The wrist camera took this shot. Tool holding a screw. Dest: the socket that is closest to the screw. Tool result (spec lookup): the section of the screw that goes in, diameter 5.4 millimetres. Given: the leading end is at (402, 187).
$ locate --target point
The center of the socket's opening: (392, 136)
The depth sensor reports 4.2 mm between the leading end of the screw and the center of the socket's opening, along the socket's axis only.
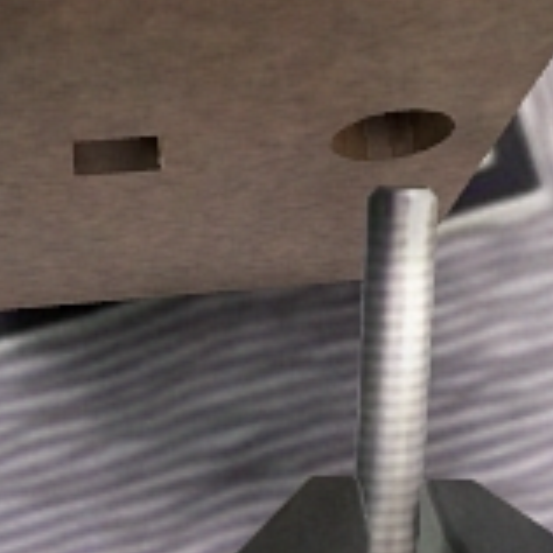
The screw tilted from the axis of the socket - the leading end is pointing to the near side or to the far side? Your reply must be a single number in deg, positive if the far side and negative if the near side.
-23

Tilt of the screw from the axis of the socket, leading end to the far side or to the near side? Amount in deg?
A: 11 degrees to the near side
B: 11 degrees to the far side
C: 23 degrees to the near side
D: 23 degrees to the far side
C

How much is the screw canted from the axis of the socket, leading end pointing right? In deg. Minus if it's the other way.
11

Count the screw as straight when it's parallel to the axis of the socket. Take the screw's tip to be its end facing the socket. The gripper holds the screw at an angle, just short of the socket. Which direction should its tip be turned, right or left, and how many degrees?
Left, 11 degrees

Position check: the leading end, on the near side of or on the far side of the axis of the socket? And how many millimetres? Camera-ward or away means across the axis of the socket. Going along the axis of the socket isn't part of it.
0 mm
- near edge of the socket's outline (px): (388, 111)
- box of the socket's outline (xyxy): [329, 109, 455, 160]
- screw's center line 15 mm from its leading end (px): (393, 378)
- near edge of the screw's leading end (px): (400, 189)
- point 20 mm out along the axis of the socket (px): (427, 386)
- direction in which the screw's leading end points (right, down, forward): [0.02, -0.97, -0.24]
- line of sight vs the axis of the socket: 68 degrees
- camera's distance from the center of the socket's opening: 11.1 cm
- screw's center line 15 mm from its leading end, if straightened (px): (429, 376)
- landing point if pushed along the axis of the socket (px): (395, 136)
